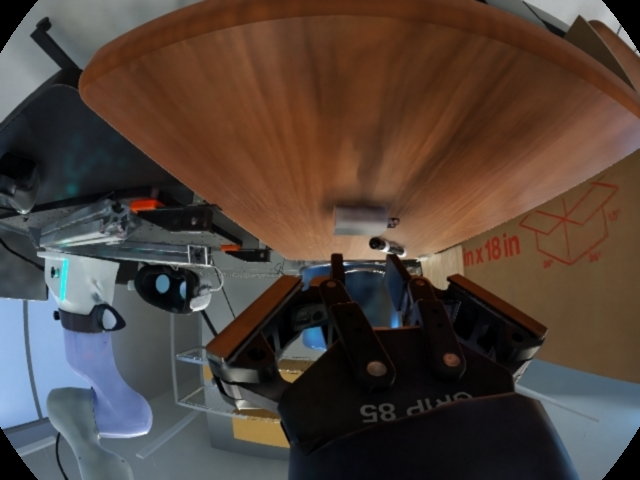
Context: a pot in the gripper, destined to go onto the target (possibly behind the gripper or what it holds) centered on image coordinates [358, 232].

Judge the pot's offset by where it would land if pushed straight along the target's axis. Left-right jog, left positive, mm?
-7 mm
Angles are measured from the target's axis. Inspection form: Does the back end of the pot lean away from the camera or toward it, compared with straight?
The back end leans 5° toward the camera.
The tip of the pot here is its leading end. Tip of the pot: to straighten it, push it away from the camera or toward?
Toward
